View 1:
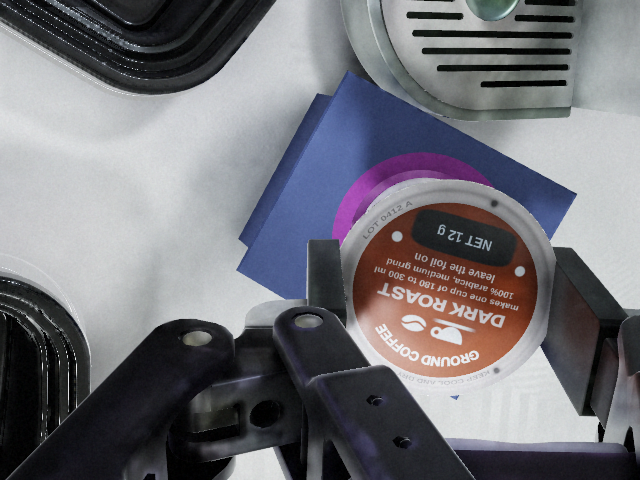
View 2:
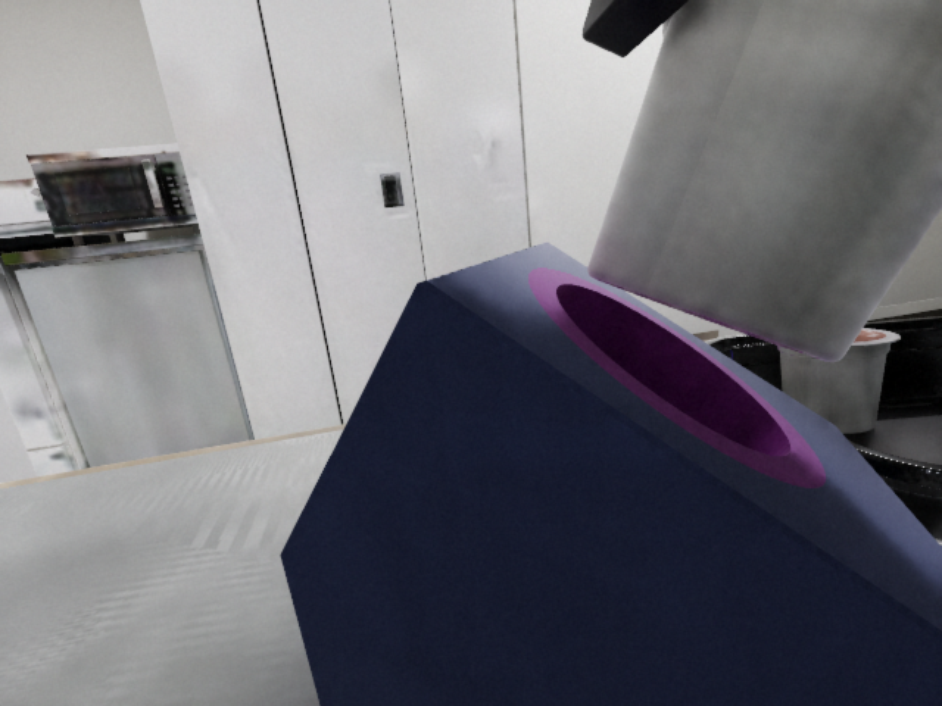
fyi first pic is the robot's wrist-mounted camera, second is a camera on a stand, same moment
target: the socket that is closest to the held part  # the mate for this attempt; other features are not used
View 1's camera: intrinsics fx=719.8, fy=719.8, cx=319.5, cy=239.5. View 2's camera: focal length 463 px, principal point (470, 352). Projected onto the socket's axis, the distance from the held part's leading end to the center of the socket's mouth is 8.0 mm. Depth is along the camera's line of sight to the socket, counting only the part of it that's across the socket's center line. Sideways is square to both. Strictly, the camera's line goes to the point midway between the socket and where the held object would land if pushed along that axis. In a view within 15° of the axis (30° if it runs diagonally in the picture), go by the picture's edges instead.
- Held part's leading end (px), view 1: (422, 242)
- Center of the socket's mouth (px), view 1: (420, 241)
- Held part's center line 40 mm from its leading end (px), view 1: (441, 286)
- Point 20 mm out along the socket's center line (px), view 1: (420, 241)
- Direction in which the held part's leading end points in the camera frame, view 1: [0.03, -0.25, 0.97]
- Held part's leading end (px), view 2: (698, 316)
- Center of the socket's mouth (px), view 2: (667, 357)
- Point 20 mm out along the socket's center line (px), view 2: (757, 250)
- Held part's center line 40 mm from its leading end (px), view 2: (828, 41)
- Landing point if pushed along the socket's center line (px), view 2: (665, 356)
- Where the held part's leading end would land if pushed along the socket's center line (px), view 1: (422, 242)

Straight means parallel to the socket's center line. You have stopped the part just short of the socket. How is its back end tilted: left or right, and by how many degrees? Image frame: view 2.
Left, 14.3°

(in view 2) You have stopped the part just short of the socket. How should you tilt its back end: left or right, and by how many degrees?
Right, 14.3°

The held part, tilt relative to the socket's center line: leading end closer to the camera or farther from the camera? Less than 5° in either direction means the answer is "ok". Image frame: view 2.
Closer

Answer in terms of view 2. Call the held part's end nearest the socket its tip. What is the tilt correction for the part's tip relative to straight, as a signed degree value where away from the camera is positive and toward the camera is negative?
+7.2°

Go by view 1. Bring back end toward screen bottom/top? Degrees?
Toward screen top, 14.7°

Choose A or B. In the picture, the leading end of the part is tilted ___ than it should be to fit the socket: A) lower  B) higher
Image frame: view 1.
B
